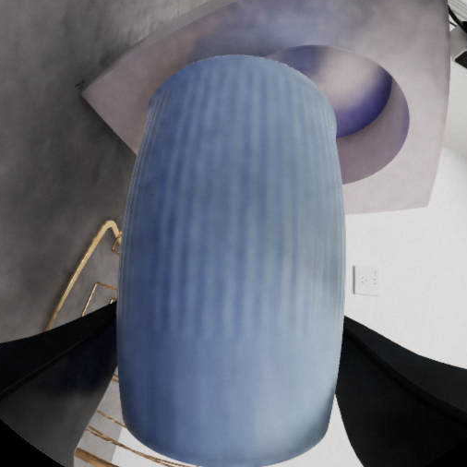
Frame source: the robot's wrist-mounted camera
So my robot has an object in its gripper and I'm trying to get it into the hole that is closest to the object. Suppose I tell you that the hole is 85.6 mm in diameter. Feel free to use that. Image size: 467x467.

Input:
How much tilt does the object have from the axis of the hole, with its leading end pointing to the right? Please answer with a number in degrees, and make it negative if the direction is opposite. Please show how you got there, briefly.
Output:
Leading end at (239, 141)
50 mm back along its center line: (233, 253)
If it were straight, that would be at (203, 249)
The difference has a component of 30.3 px to the right
At about 2.98 px/mm, that's 30.3 / 2.98 = 10.2 mm
Its back end leans asin(10.2 / 50) = 12° that way, so its leading end points to the left
Answer: -12
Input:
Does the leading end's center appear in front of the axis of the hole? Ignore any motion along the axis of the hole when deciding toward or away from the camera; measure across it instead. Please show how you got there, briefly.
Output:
Leading end at (239, 141), hole at (317, 132)
Gap along the axis ≈ 11.1 mm
Pushed straight in, it lands at (245, 124)
Its miss has a component of 6.0 px away from the viewer
Scale that way ≈ 1.57 px/mm
Offset = 6.0 / 1.57 = 3.8 mm
Answer: no
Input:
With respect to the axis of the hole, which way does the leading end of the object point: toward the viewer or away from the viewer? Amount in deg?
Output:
1° away
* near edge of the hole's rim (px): (343, 48)
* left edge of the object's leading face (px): (148, 137)
